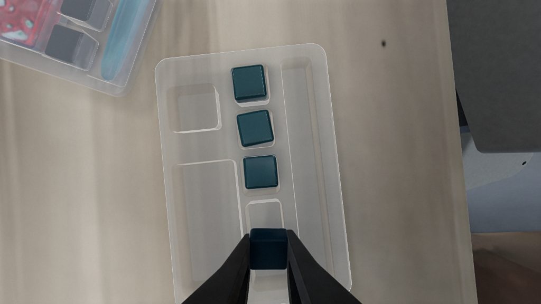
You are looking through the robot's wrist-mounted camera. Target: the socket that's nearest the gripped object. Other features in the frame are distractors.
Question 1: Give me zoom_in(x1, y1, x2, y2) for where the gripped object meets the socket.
zoom_in(180, 150, 330, 300)
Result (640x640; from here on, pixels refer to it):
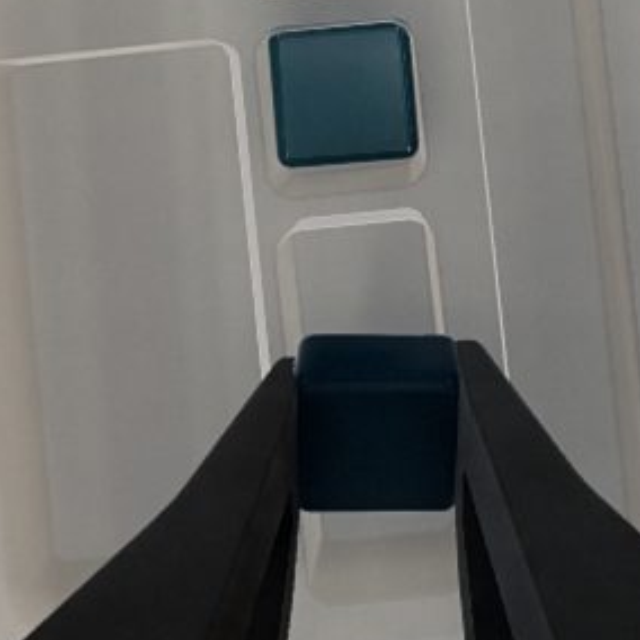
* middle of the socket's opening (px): [361, 309]
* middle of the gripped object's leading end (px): [376, 393]
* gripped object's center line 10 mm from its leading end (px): [377, 453]
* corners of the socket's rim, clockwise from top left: [272, 232], [433, 216], [450, 386], [288, 402]
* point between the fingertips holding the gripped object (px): [378, 386]
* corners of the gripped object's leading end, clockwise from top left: [298, 326], [457, 327], [450, 456], [299, 455]
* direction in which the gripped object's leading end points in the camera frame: [-0.02, -0.28, 0.96]
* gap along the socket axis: 5.6 mm
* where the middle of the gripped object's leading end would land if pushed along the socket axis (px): [377, 375]
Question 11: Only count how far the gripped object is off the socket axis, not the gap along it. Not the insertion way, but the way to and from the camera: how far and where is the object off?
8.8 mm too far from the camera
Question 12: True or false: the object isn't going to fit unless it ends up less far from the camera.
True
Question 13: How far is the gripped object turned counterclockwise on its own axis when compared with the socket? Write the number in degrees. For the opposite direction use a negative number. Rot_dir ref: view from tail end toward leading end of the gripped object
-7
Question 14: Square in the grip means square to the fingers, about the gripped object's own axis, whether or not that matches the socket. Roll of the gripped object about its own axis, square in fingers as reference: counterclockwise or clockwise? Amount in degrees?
1 degree clockwise
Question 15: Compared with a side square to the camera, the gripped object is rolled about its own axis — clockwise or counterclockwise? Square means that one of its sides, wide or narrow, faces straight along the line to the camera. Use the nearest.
clockwise
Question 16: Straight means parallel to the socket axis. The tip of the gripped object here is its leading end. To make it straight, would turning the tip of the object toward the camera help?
No
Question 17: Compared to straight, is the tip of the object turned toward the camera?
Yes
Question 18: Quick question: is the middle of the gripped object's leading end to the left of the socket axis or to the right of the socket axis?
right
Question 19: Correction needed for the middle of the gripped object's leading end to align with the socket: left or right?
left
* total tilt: 18 degrees
